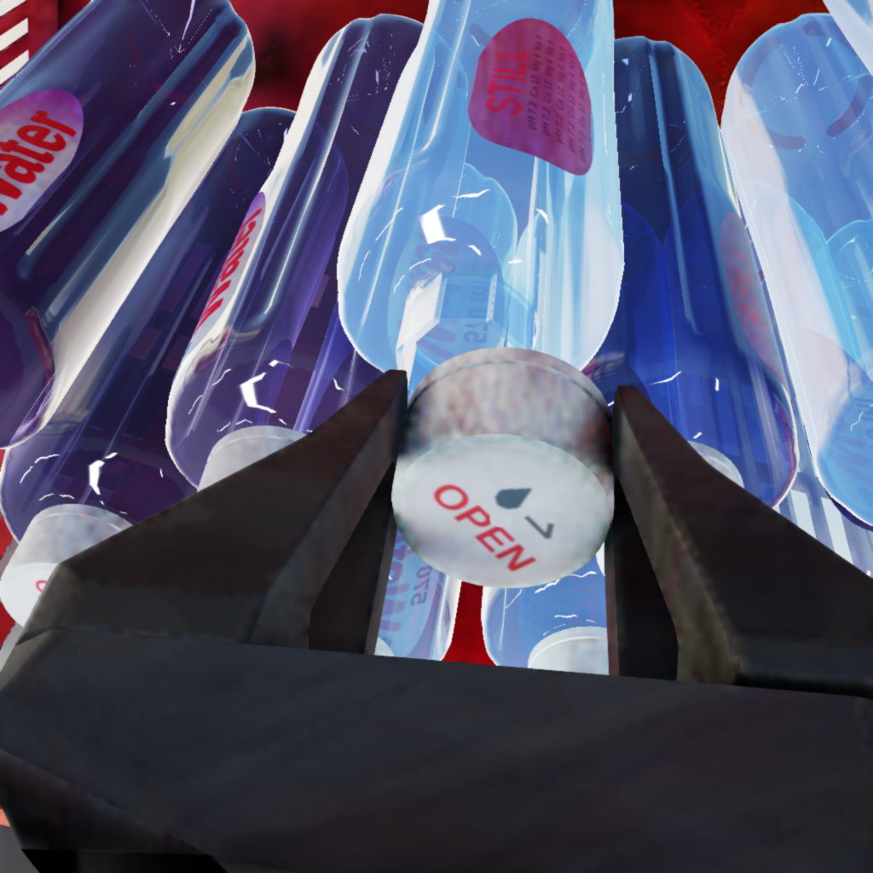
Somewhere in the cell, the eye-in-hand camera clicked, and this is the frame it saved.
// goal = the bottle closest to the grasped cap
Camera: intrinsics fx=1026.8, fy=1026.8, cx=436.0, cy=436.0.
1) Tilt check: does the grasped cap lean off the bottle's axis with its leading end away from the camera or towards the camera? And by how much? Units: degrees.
1° towards
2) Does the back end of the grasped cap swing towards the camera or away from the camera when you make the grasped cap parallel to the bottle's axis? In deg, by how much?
1° towards
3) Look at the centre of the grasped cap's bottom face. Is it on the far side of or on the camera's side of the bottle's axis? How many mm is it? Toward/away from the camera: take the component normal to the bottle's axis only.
12 mm to the camera's side
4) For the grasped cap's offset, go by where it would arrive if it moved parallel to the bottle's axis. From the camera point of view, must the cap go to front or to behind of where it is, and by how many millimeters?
To behind, 12 mm
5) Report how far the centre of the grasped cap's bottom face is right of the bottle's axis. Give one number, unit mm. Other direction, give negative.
+8
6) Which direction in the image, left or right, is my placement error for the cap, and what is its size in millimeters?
Right, 8 mm
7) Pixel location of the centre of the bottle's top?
(464, 375)
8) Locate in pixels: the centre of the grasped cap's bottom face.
(508, 429)
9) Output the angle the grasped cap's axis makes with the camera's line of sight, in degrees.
40
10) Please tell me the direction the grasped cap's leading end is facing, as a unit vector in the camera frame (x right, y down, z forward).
[0.11, -0.65, 0.75]
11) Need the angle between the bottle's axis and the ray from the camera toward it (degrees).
37
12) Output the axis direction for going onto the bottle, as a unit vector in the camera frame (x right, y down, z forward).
[0.10, -0.64, 0.76]
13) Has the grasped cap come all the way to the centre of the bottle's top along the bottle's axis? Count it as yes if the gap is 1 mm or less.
no
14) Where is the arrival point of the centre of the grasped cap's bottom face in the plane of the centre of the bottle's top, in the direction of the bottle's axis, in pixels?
(516, 324)
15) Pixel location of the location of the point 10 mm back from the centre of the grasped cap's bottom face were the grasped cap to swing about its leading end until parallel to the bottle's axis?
(504, 472)
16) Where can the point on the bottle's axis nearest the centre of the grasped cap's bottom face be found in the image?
(449, 482)
